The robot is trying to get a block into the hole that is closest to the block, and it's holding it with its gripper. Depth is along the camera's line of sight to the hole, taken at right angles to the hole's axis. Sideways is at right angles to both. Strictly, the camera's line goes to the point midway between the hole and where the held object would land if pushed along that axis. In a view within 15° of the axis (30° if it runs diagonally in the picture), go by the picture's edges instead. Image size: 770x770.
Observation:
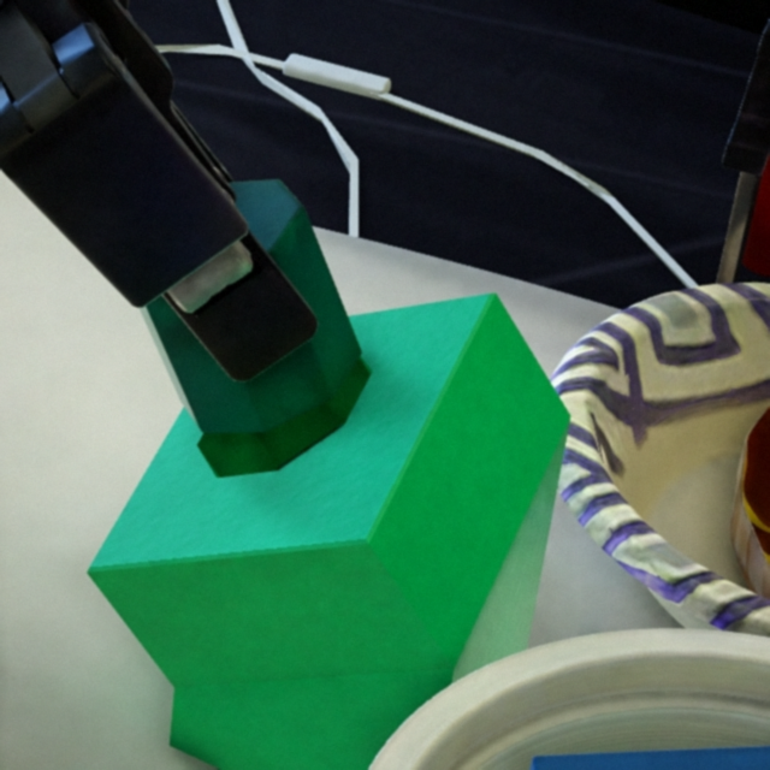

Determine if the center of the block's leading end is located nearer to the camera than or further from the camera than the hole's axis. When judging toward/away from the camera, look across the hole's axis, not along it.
further

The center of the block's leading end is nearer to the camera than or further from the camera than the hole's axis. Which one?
further

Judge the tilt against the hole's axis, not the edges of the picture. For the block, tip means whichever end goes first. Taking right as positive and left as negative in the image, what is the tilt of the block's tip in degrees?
-10°

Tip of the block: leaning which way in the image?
Left
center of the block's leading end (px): [271, 378]
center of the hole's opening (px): [283, 408]
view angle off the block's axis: 59 degrees
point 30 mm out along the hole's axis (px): [214, 307]
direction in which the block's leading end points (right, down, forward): [0.31, 0.79, 0.52]
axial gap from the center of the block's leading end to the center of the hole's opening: 6.1 mm
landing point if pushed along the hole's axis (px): [285, 398]
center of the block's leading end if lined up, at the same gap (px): [270, 388]
